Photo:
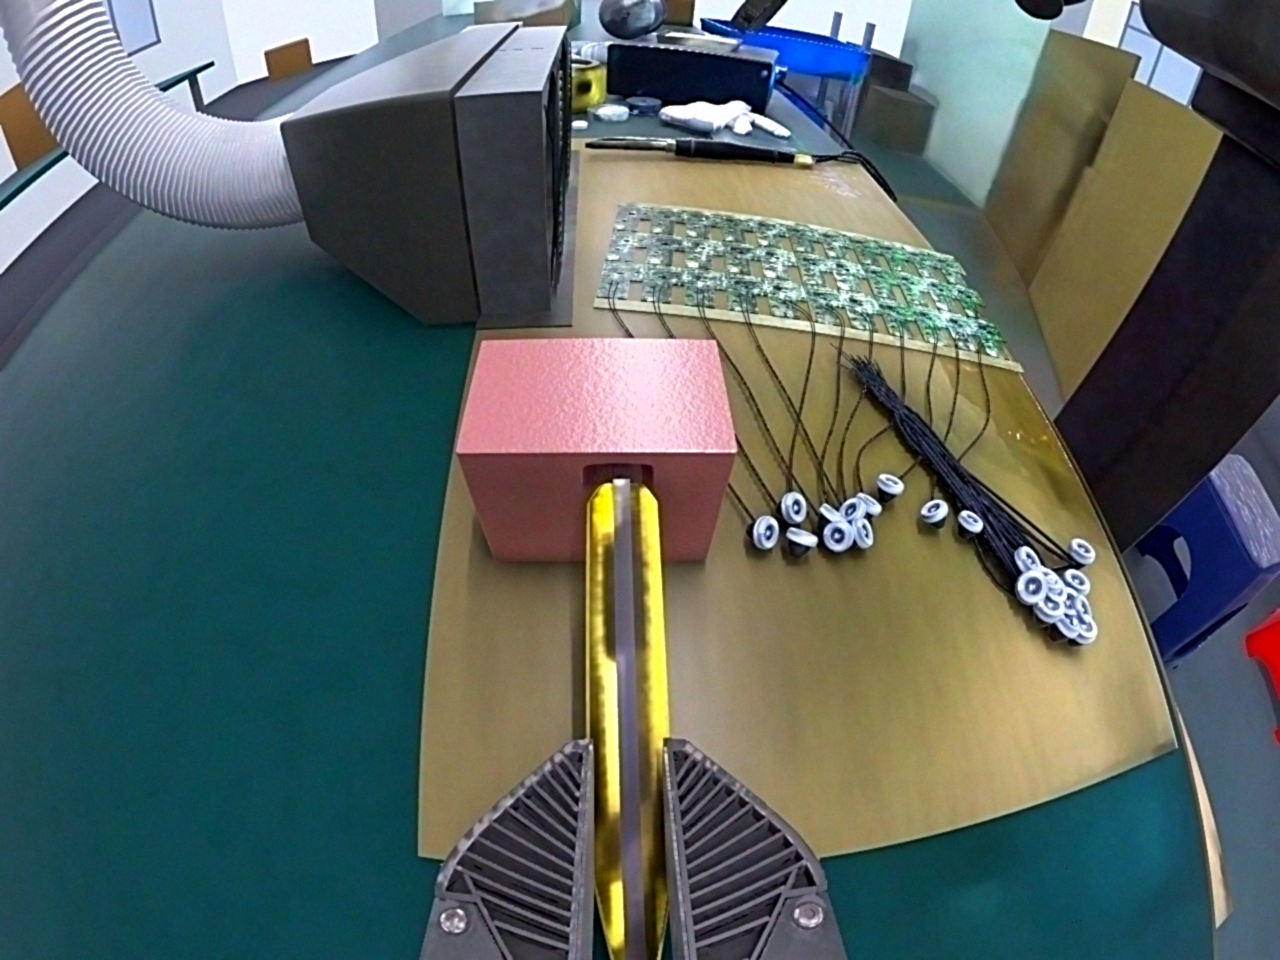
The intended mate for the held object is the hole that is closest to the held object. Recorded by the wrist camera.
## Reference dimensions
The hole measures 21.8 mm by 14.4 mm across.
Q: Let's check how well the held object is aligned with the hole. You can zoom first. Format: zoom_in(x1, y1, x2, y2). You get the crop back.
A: zoom_in(390, 340, 800, 750)
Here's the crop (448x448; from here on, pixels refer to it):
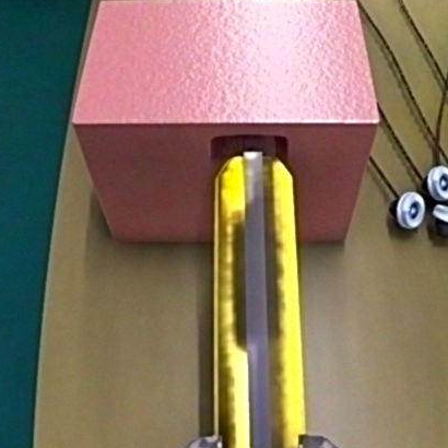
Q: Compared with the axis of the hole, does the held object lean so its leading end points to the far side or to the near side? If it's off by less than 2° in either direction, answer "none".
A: near side
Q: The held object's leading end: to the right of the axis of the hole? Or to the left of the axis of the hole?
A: right
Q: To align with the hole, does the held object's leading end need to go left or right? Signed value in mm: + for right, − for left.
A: -1
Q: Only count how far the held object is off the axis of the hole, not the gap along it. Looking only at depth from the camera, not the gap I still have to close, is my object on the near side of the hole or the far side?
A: It's on the near side.
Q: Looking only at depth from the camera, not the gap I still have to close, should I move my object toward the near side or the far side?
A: Toward the far side.
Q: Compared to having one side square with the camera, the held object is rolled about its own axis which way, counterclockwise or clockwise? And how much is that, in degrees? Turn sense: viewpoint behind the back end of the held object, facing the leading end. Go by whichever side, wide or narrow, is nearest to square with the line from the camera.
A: counterclockwise, 1°
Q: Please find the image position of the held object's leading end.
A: [253, 164]
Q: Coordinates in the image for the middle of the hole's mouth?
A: [249, 151]
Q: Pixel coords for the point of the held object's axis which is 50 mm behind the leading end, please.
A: [258, 360]
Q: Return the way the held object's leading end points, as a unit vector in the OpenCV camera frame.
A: [-0.03, -0.85, 0.53]
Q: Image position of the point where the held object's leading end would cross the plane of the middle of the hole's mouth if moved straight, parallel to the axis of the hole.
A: [253, 139]
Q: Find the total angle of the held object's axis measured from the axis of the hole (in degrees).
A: 4°
